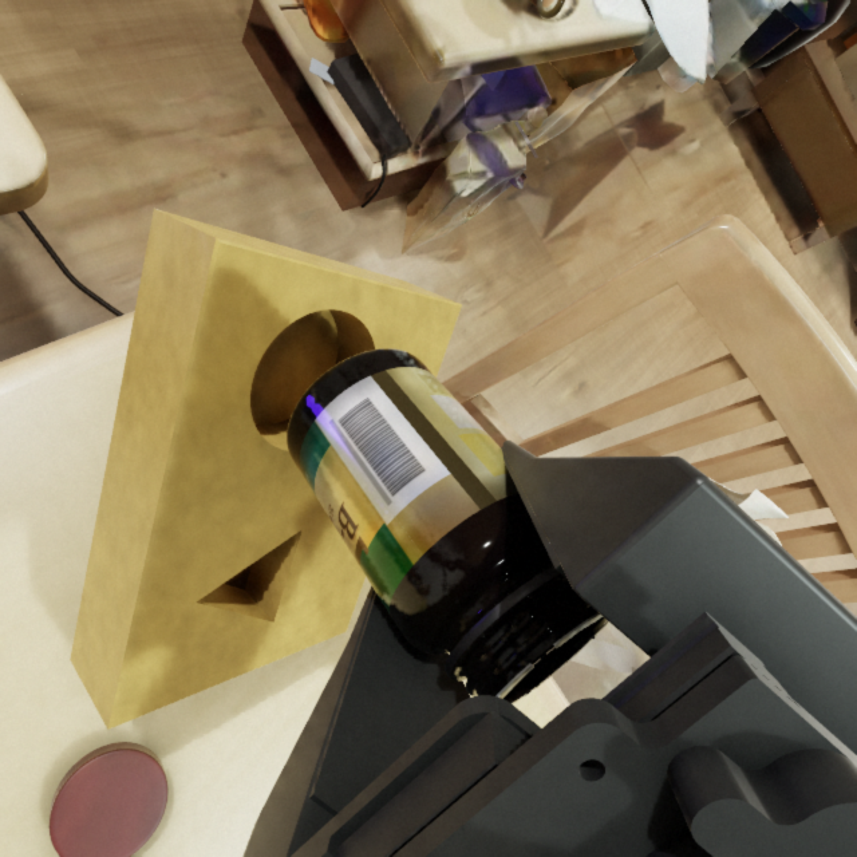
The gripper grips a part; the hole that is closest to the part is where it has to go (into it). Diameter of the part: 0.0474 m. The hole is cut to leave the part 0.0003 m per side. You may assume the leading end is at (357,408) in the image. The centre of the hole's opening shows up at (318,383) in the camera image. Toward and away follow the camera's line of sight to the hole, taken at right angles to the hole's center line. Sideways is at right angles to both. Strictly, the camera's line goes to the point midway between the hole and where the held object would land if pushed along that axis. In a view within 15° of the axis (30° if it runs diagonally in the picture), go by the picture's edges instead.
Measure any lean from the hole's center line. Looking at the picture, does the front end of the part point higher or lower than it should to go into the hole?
higher
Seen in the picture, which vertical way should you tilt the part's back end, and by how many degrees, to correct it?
Up, 15.9°
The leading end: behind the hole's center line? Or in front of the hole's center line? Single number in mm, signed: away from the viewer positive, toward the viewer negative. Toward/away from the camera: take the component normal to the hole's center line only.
0
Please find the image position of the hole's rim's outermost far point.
(360,410)
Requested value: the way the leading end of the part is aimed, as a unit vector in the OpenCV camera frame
[-0.55, -0.65, 0.52]
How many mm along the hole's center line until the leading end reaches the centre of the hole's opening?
19 mm
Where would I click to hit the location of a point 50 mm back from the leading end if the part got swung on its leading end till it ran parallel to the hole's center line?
(485,491)
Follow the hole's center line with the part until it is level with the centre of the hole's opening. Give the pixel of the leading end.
(319,384)
